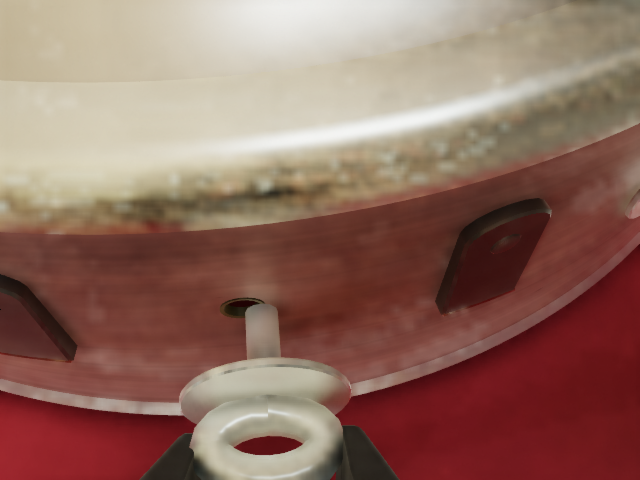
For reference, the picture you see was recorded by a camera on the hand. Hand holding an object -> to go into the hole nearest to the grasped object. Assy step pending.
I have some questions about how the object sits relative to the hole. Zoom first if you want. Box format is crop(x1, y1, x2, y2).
crop(100, 190, 380, 470)
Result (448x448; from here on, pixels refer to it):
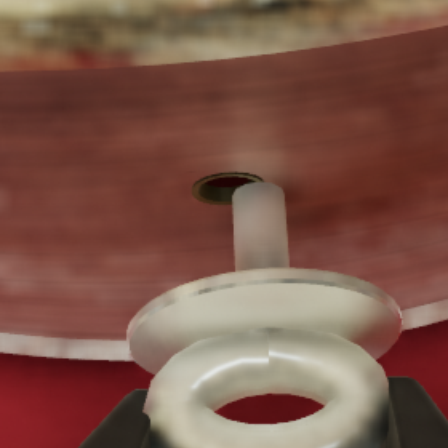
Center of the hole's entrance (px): (228, 190)
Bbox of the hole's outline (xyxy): [199, 178, 257, 202]
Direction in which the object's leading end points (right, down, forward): [-0.10, -0.81, 0.58]
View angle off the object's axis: 60°
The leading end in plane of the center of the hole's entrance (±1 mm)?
Yes
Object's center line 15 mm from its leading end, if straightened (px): (268, 331)
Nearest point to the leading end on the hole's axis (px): (229, 195)
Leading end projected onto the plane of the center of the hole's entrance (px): (258, 189)
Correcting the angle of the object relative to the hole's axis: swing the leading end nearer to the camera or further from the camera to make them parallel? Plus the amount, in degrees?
6° nearer
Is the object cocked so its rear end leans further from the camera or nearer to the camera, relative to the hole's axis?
Nearer
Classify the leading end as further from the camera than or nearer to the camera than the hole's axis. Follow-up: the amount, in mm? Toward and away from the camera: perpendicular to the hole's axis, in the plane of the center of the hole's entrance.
0.4 mm further
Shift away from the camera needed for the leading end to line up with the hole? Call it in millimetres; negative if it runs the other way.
-0.4
